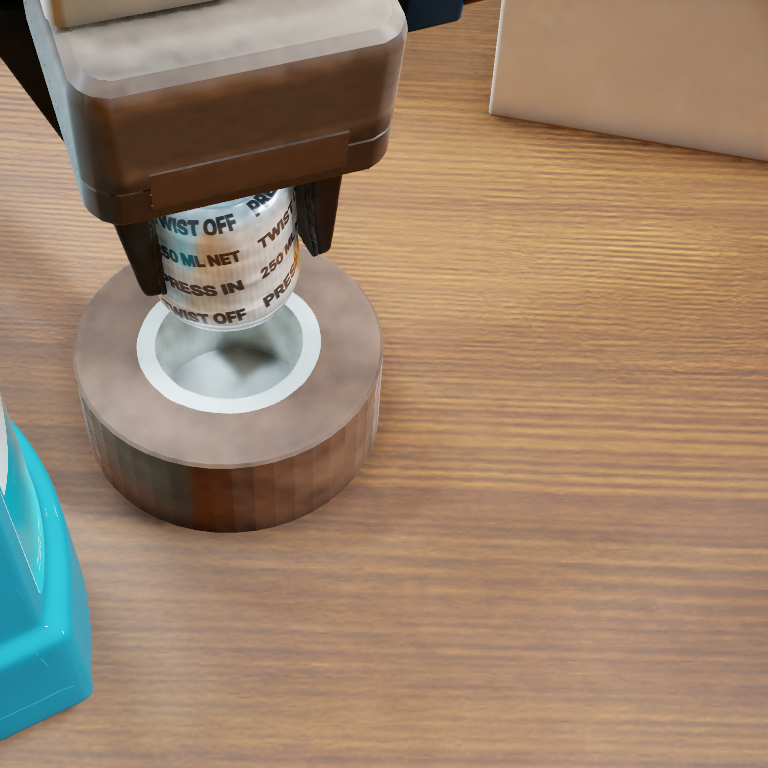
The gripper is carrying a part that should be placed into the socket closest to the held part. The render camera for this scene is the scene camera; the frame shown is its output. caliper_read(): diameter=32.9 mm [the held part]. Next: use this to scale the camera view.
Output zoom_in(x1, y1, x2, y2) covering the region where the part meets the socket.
zoom_in(50, 60, 380, 390)
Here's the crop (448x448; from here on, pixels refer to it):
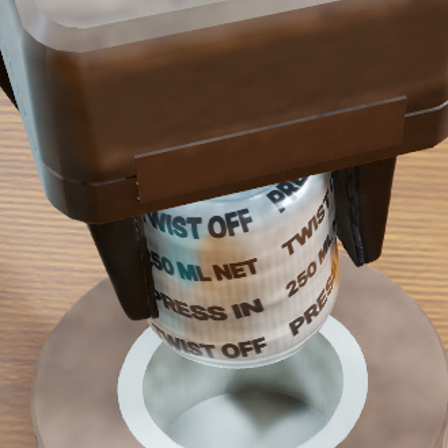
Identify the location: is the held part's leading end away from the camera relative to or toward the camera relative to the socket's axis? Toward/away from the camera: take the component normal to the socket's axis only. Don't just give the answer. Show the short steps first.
Lower end at (240, 295), socket at (243, 381)
Gap along the axis ≈ 14.9 mm
Pushed straight in, it lands at (244, 356)
Its miss has a component of 24.9 px away from the camera
Scale that way ≈ 4.44 px/mm
Offset = 24.9 / 4.44 = 5.6 mm
Final answer: Away
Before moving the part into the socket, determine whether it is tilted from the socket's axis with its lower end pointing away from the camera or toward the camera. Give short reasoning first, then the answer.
If it were straight, the part would be seen about 44° from end-on
It's seen about 37° from end-on
Its rear end leans 44 - 37 = 7° toward the camera, so its lower end points away from the camera
Final answer: Away
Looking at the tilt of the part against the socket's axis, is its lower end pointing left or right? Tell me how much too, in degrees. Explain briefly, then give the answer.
Lower end at (240, 295)
20 mm back along its center line: (231, 216)
If it were straight, that would be at (234, 205)
The difference has a component of 3.0 px left
At about 6.54 px/mm, that's 3.0 / 6.54 = 0.5 mm
Its rear end leans asin(0.5 / 20) = 1° that way, so its lower end points right
Final answer: Right, 1°
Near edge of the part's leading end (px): (246, 374)
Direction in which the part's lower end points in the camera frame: [-0.04, 0.53, 0.84]
